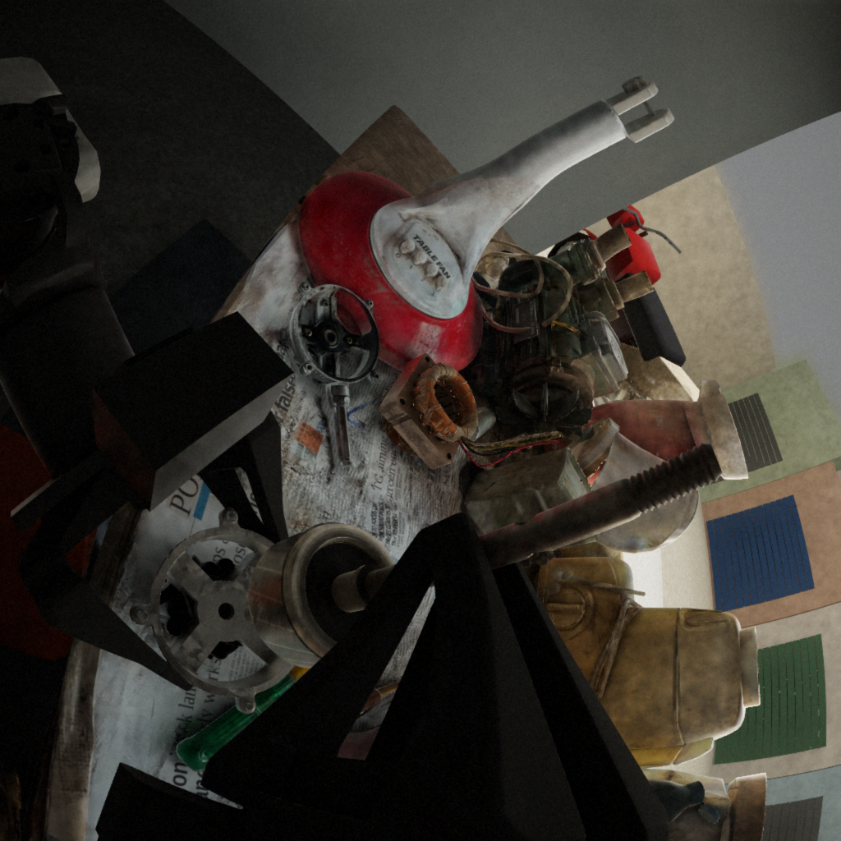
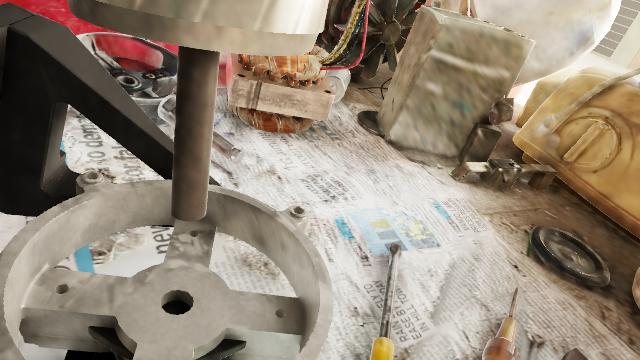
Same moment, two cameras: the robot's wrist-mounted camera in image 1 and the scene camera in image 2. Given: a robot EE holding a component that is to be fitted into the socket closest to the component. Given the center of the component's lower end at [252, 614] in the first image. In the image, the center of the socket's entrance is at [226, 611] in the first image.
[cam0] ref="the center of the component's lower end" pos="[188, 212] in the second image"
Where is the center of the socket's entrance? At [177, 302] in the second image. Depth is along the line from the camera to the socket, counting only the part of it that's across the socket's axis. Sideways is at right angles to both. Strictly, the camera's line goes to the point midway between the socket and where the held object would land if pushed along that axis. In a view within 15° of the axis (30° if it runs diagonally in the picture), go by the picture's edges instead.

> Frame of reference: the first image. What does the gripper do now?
Swing the component's back end 8° down in the image, pivoting on its leading end. Then slide it straight in.
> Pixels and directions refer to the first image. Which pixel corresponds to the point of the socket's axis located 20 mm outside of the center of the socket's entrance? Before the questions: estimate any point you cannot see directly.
[243, 613]
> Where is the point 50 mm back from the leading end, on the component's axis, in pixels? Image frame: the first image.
[319, 599]
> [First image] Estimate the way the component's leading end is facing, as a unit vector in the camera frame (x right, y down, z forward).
[-0.73, 0.43, 0.53]
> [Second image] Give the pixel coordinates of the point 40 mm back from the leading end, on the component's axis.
[200, 31]
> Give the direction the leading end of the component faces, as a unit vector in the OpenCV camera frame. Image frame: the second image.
[-0.19, 0.89, 0.42]
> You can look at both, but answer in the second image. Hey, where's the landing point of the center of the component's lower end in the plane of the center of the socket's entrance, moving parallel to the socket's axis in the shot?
[175, 301]
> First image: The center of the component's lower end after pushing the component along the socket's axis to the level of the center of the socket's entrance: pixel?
[225, 610]
